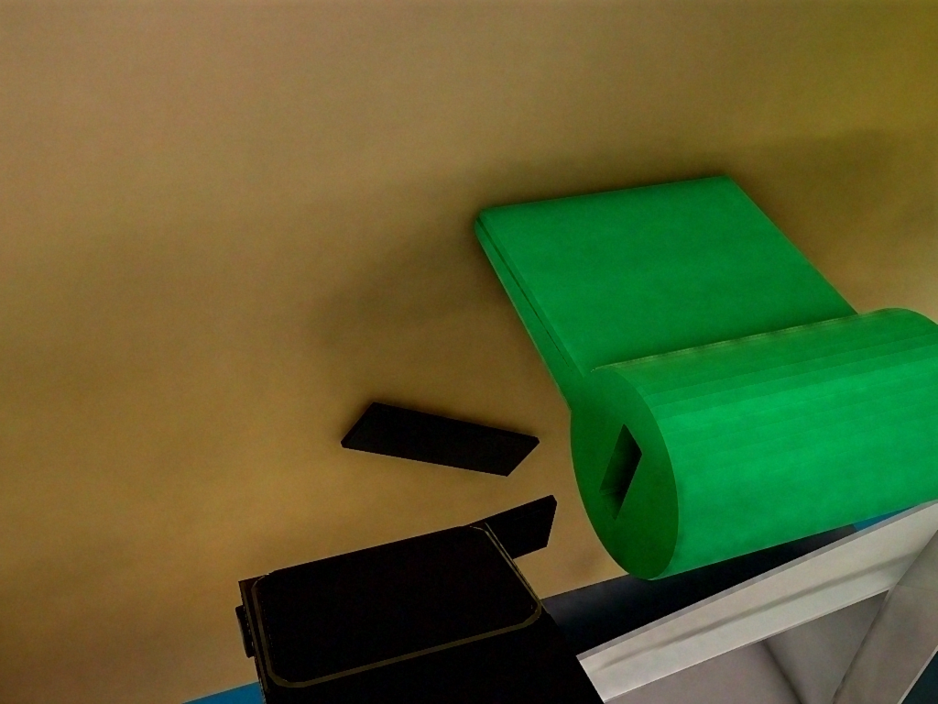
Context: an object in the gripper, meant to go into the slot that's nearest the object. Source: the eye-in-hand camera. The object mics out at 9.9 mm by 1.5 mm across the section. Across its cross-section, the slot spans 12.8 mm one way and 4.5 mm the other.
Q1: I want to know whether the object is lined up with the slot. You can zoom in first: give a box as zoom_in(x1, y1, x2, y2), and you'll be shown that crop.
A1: zoom_in(420, 370, 700, 650)
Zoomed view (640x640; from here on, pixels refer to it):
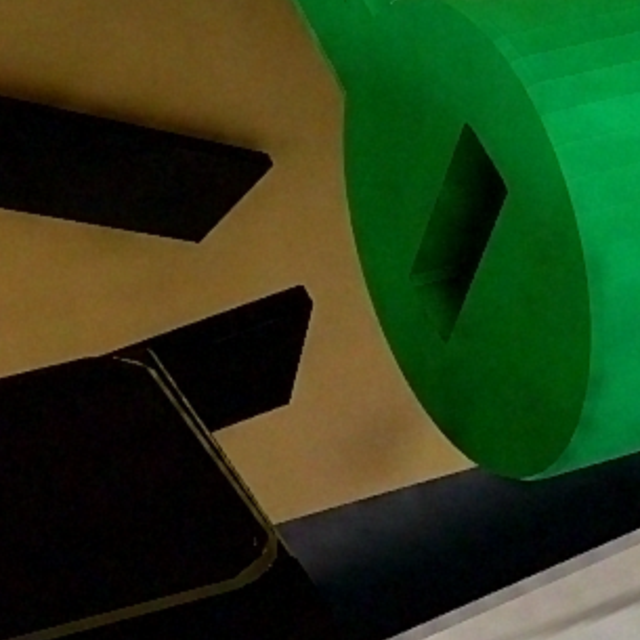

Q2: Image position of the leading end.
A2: [296, 344]

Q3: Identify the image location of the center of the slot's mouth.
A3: [455, 235]

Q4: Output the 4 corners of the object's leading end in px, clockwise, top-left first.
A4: [301, 282], [315, 306], [291, 404], [278, 381]

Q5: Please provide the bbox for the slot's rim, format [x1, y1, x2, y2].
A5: [407, 118, 508, 346]

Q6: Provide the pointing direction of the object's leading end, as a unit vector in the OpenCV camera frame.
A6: [0.91, -0.27, 0.31]

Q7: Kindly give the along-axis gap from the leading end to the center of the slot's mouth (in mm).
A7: 5.5

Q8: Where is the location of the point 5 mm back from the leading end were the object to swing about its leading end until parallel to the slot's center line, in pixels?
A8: [209, 367]

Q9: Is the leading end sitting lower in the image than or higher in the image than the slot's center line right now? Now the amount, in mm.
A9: 3.4 mm lower

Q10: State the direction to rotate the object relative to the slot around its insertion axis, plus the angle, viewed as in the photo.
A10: counterclockwise, 2°

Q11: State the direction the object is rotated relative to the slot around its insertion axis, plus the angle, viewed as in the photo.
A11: clockwise, 2°

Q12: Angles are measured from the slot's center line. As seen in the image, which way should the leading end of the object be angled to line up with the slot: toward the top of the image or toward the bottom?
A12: bottom

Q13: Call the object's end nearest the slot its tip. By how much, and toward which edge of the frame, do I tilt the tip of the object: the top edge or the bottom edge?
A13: 5° toward the bottom edge

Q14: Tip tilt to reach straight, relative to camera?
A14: 3° away from the camera.

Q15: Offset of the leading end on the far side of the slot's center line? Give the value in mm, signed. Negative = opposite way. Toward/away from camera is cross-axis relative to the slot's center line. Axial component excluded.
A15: +10.3

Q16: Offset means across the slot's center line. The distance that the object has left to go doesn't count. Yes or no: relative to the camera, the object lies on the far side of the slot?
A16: Yes
